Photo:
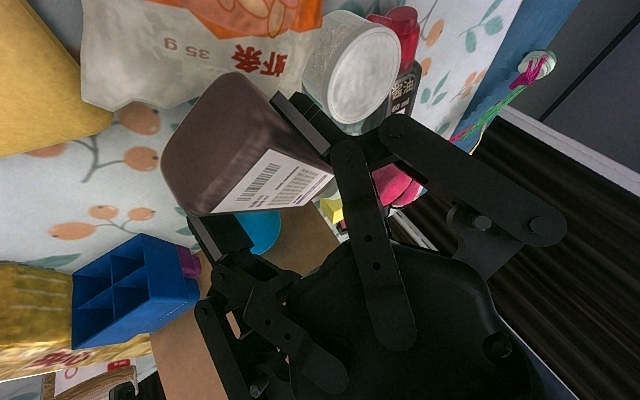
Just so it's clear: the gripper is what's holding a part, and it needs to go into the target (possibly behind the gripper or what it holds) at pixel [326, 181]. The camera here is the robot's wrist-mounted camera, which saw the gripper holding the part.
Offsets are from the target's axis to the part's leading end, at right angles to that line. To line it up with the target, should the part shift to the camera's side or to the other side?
the camera's side
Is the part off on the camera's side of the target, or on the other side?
the other side
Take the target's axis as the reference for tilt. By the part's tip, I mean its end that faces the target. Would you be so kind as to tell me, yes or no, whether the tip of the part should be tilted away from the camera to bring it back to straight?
No
